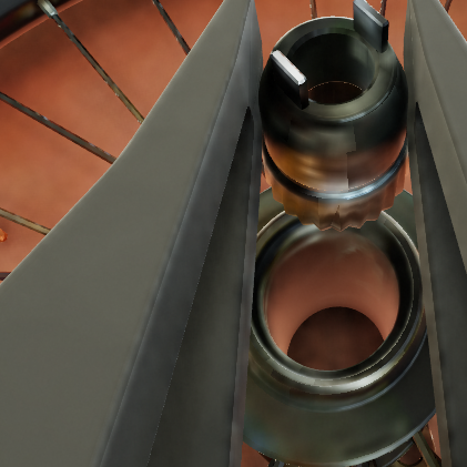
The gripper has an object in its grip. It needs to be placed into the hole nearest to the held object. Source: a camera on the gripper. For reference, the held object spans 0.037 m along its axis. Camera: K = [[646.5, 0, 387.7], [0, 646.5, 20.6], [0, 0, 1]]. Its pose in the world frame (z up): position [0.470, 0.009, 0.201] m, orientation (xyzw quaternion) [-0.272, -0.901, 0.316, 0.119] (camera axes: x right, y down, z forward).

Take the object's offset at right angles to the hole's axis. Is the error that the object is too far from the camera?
Yes
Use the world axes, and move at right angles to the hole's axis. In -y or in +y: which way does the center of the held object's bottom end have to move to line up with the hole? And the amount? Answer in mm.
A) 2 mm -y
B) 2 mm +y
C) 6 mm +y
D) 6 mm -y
C
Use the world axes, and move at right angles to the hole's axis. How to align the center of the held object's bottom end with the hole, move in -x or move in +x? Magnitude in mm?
+x, 6 mm
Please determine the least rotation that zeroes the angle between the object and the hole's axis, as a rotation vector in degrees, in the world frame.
[0, -1, 0]
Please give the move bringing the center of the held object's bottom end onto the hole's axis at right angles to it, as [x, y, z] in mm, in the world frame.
[6.4, 6.3, 0.0]
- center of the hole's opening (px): (330, 285)
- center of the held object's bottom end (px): (338, 169)
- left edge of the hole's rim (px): (243, 293)
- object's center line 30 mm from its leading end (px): (332, 68)
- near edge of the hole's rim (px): (335, 380)
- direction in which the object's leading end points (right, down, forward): [-0.03, 0.63, 0.78]
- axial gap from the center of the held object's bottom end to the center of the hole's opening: 33 mm
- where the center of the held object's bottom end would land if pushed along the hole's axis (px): (340, 242)
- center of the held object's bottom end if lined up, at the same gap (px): (325, 219)
